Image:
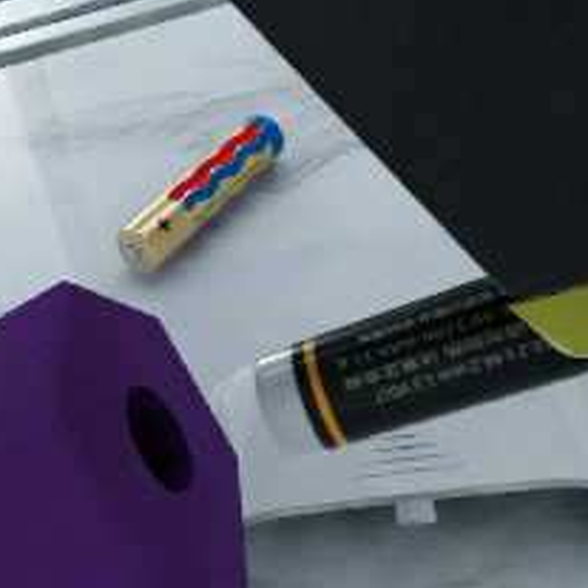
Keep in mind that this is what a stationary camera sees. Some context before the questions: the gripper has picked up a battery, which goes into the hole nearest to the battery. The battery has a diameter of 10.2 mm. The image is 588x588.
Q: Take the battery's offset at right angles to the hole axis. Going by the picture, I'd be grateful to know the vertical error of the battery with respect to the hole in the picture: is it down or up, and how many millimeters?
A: Down, 1.8 mm

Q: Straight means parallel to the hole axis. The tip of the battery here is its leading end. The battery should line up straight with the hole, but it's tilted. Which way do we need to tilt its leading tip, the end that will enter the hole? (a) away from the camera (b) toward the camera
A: a

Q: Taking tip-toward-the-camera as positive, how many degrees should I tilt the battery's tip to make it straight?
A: -5 degrees

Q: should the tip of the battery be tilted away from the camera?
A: yes

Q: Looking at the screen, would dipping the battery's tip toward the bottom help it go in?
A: Yes

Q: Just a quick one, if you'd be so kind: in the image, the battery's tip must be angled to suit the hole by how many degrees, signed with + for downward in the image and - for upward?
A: +6°

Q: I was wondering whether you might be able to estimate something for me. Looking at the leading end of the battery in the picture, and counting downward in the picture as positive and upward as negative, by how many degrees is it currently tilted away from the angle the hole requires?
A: -6°
